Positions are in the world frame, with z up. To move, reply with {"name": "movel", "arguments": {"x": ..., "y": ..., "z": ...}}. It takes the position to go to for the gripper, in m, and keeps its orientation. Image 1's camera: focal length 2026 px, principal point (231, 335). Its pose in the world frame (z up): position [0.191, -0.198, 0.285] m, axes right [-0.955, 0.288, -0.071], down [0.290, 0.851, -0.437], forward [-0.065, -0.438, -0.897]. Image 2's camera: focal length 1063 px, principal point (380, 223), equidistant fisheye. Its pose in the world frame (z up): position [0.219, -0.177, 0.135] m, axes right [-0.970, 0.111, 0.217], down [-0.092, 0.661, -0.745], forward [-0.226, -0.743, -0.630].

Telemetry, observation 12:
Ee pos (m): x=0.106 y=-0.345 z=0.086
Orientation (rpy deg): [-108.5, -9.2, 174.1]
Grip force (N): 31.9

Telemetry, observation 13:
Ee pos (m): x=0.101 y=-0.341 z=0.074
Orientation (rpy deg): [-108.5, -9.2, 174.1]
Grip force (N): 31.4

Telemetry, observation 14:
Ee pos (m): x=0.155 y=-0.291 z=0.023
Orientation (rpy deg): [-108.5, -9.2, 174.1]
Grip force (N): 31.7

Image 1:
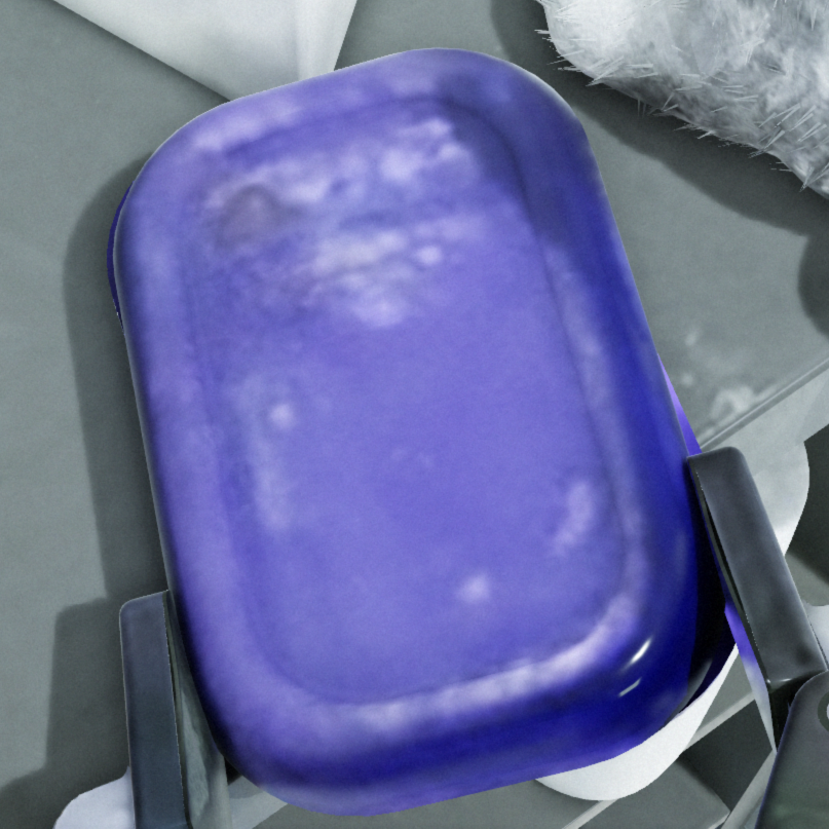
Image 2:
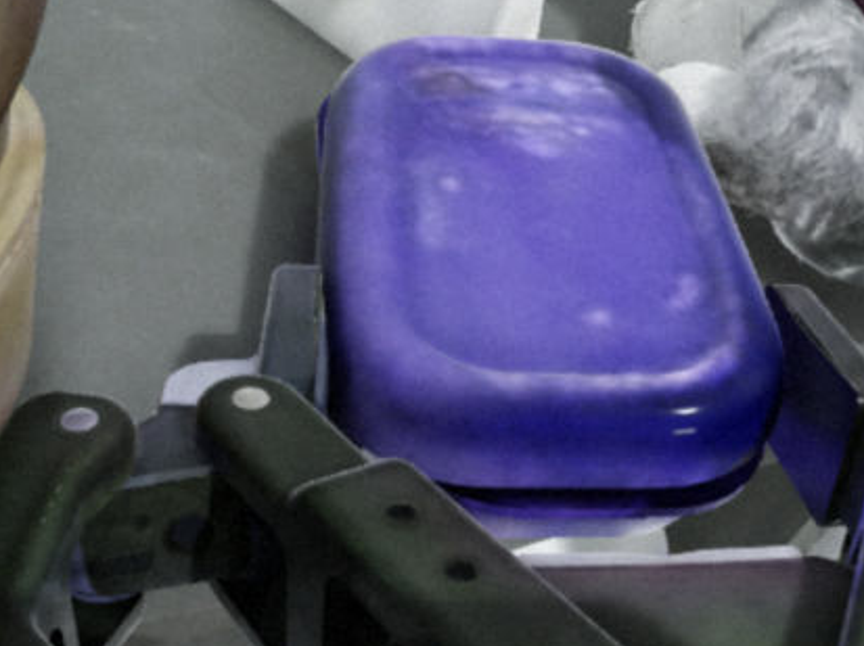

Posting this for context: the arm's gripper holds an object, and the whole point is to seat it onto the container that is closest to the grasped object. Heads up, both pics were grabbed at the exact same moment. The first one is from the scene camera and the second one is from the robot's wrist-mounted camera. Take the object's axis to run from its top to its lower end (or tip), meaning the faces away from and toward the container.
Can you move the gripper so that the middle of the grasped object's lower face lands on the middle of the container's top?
{"name": "movel", "arguments": {"x": 0.152, "y": -0.295, "z": 0.015}}

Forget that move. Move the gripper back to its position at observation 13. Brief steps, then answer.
Now at x=0.155 y=-0.291 z=0.023
Move by x=-0.054 y=-0.050 z=0.051
x: 0.155 - 0.054 = 0.101
y: -0.291 - 0.050 = -0.341
z: 0.023 + 0.051 = 0.074
So: {"name": "movel", "arguments": {"x": 0.101, "y": -0.341, "z": 0.074}}

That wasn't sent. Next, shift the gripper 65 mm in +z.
{"name": "movel", "arguments": {"x": 0.155, "y": -0.291, "z": 0.088}}
